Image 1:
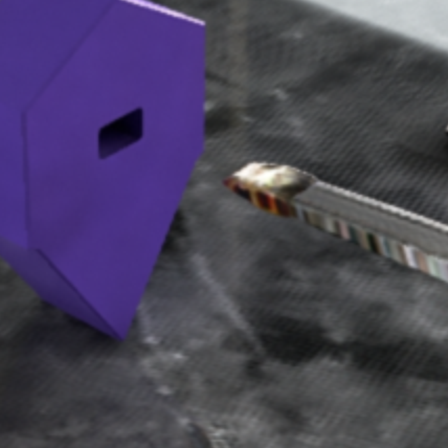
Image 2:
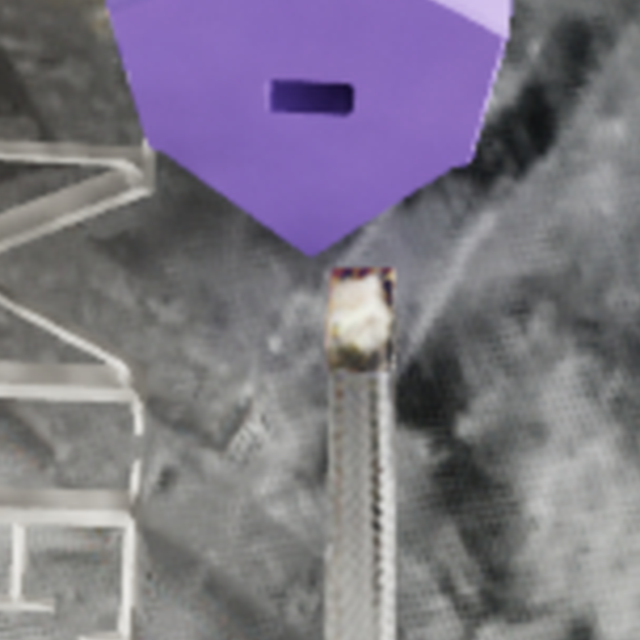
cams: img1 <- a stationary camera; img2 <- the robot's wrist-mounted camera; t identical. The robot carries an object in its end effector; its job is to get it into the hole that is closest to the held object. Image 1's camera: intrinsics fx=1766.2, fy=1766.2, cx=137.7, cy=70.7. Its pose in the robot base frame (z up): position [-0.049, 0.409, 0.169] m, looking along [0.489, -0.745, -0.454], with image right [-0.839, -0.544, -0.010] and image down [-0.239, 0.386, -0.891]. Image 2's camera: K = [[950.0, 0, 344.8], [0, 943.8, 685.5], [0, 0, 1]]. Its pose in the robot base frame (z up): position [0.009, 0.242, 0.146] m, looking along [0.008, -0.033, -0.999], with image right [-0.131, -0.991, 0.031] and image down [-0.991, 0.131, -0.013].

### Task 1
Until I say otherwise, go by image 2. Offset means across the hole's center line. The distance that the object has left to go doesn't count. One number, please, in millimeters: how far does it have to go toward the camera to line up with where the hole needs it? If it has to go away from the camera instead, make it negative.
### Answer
+3 mm
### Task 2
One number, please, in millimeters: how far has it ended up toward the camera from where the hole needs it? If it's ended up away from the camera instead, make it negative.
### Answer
-3 mm
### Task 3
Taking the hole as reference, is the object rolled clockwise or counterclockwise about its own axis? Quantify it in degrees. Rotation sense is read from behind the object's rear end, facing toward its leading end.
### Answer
counterclockwise, 1°
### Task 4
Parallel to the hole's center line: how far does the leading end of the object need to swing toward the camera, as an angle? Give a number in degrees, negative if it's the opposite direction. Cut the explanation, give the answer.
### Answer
1
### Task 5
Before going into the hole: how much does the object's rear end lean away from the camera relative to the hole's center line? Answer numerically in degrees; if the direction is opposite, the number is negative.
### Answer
-1
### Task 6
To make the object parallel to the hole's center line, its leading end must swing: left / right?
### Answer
right
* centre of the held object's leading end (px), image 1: (236, 173)
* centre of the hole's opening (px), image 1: (121, 133)
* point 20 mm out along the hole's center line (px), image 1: (234, 183)
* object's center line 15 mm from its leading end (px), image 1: (329, 208)
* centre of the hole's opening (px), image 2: (309, 98)
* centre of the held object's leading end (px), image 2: (361, 268)
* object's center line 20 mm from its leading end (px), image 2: (361, 461)
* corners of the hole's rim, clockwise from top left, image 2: (263, 78), (355, 83), (353, 116), (265, 111)
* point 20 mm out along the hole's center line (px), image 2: (302, 297)
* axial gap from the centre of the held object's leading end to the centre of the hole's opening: 16 mm
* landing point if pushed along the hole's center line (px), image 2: (366, 117)
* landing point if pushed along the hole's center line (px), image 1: (149, 135)
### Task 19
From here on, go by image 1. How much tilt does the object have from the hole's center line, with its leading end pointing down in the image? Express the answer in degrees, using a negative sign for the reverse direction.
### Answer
2
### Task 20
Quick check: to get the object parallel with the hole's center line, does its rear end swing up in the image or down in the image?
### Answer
down
